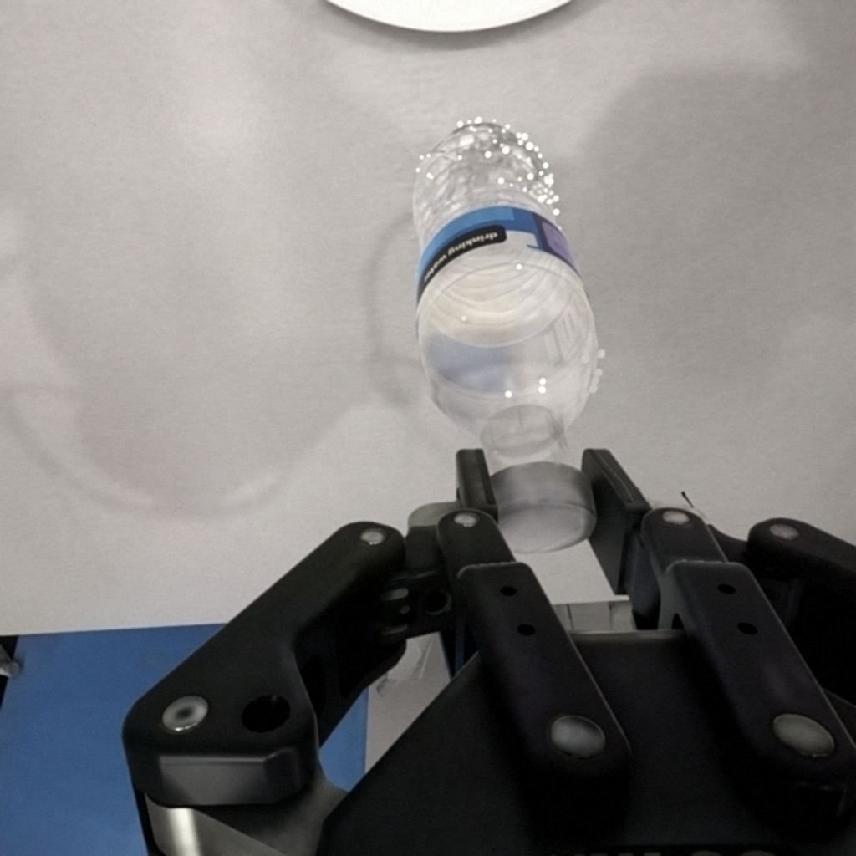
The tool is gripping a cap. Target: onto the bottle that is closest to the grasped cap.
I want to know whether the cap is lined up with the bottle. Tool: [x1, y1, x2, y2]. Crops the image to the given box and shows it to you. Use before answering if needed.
[410, 340, 650, 580]
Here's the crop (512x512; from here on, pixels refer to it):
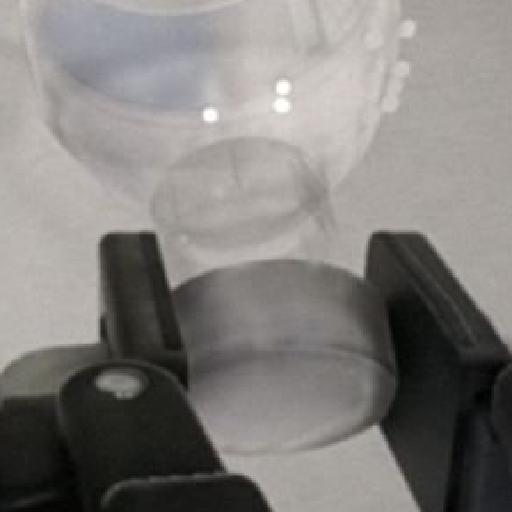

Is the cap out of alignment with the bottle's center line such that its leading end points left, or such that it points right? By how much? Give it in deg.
2° right

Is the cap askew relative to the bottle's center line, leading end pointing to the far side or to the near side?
Near side

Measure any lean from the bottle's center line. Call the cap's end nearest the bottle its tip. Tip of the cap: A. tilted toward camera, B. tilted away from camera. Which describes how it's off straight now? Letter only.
A

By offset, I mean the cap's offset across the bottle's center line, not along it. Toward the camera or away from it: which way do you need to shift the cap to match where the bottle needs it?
Away

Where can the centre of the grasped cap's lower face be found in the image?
(263, 319)

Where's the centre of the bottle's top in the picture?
(247, 250)

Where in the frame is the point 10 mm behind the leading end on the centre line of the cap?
(272, 392)

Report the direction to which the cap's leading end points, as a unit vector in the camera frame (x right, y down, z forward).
[-0.02, -0.81, 0.58]

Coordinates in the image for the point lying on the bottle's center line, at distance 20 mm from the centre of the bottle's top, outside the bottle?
(268, 367)

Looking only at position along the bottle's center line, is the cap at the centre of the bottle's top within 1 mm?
No

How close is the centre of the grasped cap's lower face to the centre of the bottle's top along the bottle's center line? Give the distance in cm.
1.6 cm

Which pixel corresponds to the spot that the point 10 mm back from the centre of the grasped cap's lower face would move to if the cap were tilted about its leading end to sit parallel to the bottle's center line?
(274, 383)

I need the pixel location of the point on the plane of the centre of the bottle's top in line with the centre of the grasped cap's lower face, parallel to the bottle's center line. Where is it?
(246, 226)
